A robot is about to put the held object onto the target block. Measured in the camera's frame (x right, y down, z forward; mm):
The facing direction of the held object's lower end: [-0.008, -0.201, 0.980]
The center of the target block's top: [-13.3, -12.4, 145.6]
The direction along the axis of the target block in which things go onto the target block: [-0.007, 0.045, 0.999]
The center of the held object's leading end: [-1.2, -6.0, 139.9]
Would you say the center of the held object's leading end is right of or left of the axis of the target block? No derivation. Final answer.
right

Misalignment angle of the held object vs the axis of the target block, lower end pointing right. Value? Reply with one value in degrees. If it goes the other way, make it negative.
0

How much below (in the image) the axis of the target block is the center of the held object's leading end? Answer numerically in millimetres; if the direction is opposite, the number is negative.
6.7

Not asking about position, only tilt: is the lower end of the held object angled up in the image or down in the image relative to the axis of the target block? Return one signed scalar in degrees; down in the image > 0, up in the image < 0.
-14
